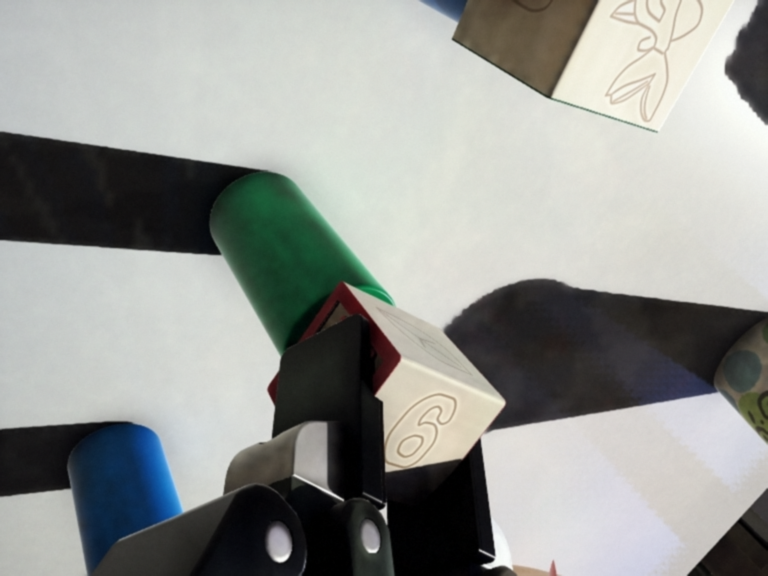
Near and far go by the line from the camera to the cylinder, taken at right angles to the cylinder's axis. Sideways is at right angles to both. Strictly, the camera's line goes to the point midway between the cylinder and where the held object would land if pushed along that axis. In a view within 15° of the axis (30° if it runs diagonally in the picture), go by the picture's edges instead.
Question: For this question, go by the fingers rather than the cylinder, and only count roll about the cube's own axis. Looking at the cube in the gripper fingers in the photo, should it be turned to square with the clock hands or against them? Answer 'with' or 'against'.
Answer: with
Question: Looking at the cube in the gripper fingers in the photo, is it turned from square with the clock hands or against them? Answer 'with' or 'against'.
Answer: against
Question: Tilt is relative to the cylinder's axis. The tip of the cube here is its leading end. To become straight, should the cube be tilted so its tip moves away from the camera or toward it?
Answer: It should be tilted so its tip moves toward the camera.
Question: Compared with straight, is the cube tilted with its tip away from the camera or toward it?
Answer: It's tilted with its tip away from the camera.
